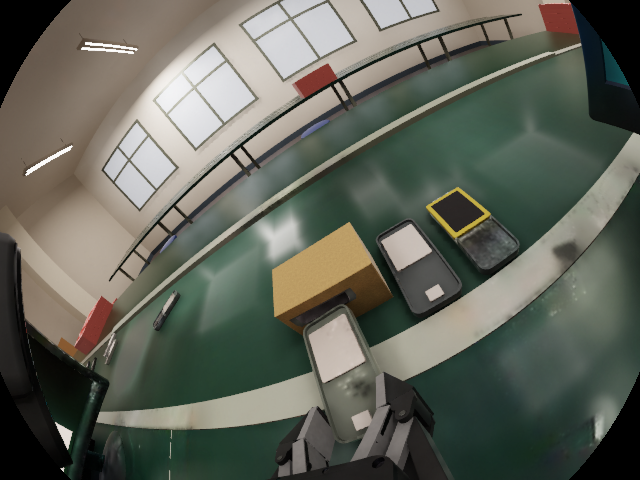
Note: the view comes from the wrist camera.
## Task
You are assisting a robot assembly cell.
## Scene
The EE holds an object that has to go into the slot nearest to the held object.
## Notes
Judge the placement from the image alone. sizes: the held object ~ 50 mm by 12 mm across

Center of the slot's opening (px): (323, 309)
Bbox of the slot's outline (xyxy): [296, 292, 349, 323]
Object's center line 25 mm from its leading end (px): (333, 338)
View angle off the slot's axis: 53 degrees
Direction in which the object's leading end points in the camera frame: [-0.26, -0.53, 0.81]
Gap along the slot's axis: 1.5 mm
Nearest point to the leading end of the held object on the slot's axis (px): (323, 310)
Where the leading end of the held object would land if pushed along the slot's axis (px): (325, 316)

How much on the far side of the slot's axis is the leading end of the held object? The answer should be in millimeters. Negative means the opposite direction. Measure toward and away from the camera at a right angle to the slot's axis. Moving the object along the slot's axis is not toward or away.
11.0

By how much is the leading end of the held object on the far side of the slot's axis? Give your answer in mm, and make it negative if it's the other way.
11.0

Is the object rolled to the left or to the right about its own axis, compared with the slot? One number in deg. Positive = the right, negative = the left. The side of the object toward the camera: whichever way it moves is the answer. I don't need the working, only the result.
-2

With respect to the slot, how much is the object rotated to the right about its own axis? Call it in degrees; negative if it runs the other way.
-2

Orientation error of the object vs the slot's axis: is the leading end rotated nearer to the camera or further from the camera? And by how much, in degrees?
1 degree further
